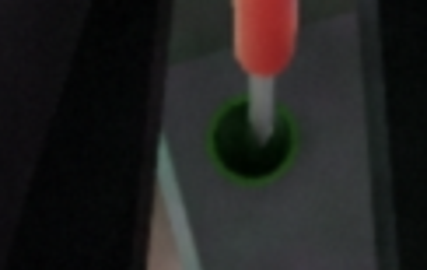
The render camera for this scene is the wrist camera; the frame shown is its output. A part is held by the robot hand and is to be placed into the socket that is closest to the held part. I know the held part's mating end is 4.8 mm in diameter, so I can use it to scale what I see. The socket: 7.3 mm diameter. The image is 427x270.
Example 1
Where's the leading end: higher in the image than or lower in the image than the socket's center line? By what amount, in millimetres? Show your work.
Leading end at (262, 140), socket at (252, 139)
Gap along the axis ≈ 6.1 mm
Pushed straight in, it lands at (260, 157)
Its miss has a component of 17.9 px toward the bottom of the picture
Scale that way ≈ 10.72 px/mm
Offset = 17.9 / 10.72 = 1.7 mm
Answer: Lower, 1.7 mm
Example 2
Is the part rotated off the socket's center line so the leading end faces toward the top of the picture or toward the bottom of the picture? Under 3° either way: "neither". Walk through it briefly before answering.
Leading end at (262, 140)
20 mm back along its center line: (264, 59)
If it were straight, that would be at (268, 79)
The difference has a component of 19.4 px toward the top of the picture
At about 12.11 px/mm, that's 19.4 / 12.11 = 1.6 mm
Its rear end leans asin(1.6 / 20) = 5° that way, so its leading end points toward the bottom of the picture
Answer: Down
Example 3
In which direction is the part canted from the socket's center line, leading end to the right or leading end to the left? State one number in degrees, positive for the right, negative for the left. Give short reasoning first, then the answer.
Leading end at (262, 140)
20 mm back along its center line: (264, 59)
If it were straight, that would be at (268, 79)
The difference has a component of 4.7 px to the left
At about 12.38 px/mm, that's 4.7 / 12.38 = 0.4 mm
Its rear end leans asin(0.4 / 20) = 1° that way, so its leading end points to the right
Answer: 1
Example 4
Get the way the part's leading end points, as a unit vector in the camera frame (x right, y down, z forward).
[-0.05, 0.52, 0.85]
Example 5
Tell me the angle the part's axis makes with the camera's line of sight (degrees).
19°
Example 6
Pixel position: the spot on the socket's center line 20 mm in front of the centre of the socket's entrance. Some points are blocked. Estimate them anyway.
(257, 79)
